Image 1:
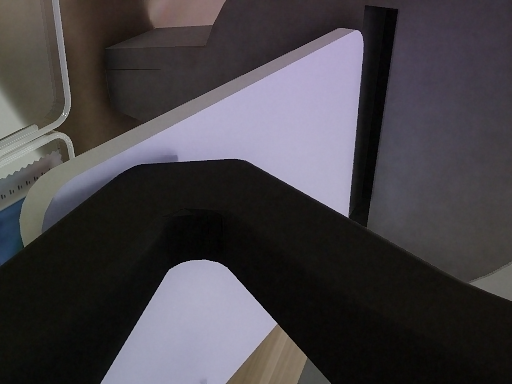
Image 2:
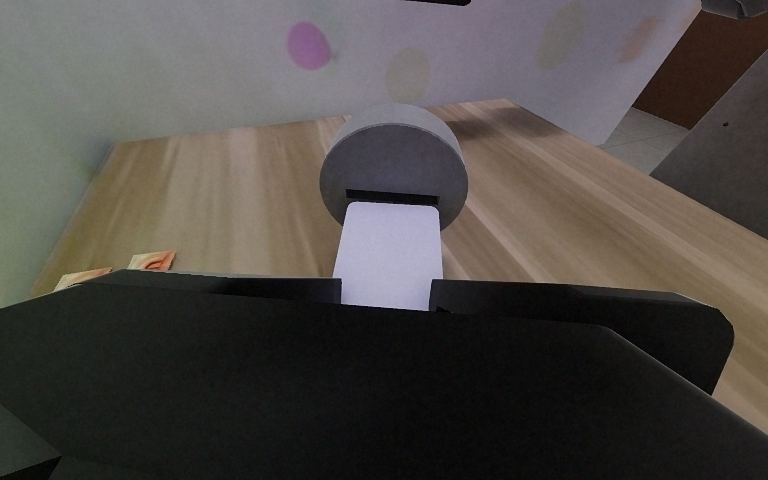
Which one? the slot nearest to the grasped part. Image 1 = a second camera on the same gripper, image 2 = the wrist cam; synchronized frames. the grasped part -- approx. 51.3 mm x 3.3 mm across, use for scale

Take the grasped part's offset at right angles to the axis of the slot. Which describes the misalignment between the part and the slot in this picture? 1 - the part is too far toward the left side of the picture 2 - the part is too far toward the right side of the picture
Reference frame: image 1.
1

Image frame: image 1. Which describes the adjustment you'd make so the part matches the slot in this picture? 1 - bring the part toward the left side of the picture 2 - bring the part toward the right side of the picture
2

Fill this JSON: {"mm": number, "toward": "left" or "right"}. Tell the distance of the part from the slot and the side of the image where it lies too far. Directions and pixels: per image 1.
{"mm": 2.2, "toward": "left"}

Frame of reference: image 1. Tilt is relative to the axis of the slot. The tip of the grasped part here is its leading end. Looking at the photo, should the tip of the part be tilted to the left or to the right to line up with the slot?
To the left.

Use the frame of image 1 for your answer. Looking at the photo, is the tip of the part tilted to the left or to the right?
To the right.

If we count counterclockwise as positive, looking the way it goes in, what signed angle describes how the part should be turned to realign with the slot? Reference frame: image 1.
-2°

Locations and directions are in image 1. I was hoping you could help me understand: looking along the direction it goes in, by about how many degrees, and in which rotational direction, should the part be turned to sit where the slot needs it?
2° clockwise

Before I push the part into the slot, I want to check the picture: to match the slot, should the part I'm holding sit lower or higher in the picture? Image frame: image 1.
higher

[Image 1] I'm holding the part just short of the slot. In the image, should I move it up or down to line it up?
up
